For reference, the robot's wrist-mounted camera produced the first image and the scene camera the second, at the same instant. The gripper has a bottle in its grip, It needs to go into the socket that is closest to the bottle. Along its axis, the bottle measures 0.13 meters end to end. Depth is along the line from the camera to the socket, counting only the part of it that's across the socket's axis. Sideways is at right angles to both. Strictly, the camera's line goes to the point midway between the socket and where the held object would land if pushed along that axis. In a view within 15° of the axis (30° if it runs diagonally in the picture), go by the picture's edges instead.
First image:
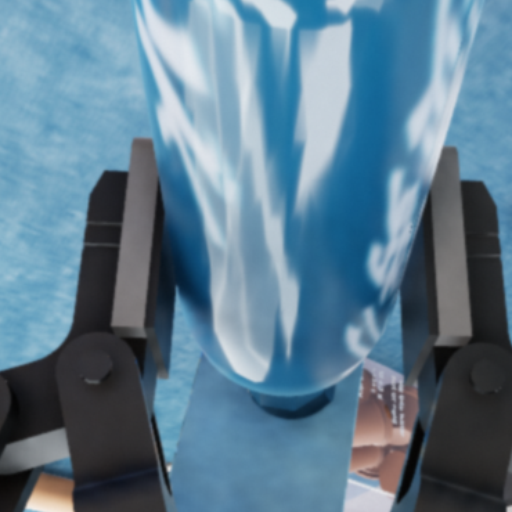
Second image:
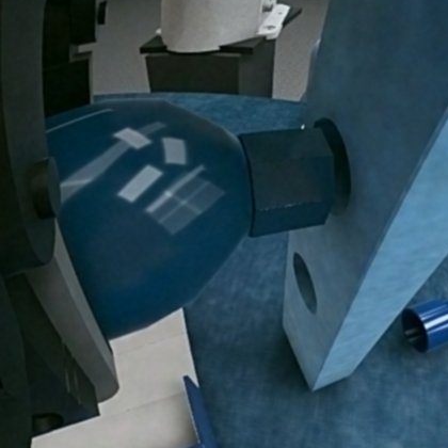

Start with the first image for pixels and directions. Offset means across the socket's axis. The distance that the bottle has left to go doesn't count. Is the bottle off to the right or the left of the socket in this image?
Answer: The left
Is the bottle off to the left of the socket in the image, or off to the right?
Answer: It's off to the left.
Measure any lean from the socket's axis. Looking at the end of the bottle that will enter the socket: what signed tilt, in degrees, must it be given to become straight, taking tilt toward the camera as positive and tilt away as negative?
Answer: 7°
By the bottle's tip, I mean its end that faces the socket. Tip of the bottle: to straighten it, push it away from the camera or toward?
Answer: Toward
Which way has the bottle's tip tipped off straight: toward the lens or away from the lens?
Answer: Away from the lens, by 7°.
